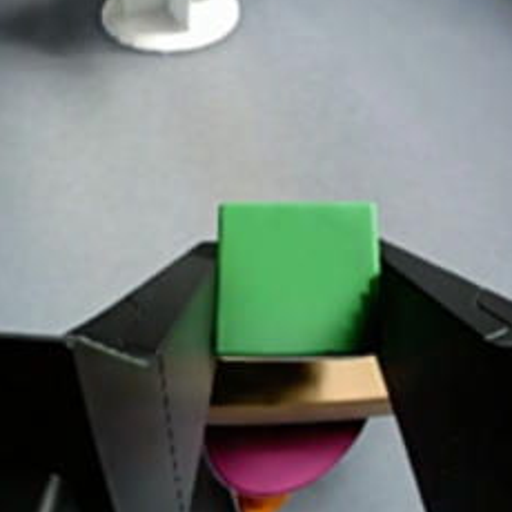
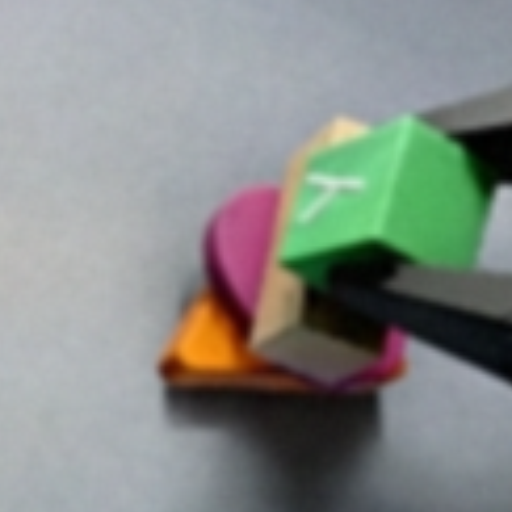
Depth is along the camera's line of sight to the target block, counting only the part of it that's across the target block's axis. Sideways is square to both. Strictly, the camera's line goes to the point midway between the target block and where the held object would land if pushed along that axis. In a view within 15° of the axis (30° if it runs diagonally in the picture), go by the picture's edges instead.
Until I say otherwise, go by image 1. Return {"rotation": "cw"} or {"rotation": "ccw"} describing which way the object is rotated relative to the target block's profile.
{"rotation": "cw"}

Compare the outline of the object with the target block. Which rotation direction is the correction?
Counterclockwise

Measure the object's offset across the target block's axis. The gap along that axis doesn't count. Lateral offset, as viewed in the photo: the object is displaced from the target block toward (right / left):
Left

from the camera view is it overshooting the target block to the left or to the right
to the left

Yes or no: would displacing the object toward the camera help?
Yes

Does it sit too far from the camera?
Yes.

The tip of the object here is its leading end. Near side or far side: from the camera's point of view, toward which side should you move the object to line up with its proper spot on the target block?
Near side

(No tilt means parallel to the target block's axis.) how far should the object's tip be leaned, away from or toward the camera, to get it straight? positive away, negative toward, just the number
-18°
